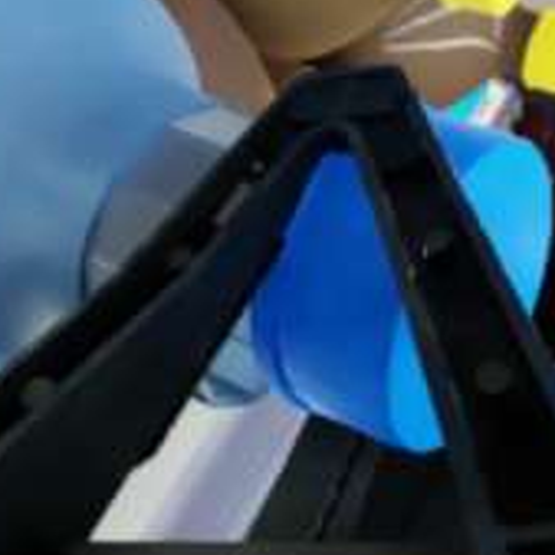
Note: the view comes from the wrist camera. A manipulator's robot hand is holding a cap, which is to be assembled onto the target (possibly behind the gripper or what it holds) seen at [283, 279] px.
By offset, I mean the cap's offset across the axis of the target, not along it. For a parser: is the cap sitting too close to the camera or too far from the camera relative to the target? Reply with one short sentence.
It is too far from the camera.
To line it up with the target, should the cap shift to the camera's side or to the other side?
the camera's side
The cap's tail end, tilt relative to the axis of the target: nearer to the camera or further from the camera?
nearer
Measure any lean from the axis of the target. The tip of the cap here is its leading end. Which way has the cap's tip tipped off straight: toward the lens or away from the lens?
Away from the lens, by 7°.
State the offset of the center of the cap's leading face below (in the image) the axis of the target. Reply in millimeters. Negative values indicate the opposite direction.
-7.0
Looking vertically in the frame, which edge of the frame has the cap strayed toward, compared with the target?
The top edge
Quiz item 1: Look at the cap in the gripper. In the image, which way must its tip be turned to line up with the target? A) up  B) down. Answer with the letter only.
A
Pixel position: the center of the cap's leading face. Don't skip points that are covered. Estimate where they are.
(361, 255)
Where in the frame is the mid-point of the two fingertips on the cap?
(402, 203)
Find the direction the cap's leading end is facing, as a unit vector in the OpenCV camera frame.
[-0.84, -0.30, 0.44]
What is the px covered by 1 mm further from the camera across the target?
3.6
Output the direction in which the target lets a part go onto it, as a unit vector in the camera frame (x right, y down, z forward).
[-0.87, -0.36, 0.33]
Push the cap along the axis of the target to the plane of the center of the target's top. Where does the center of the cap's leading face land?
(326, 240)
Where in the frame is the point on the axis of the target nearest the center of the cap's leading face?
(319, 295)
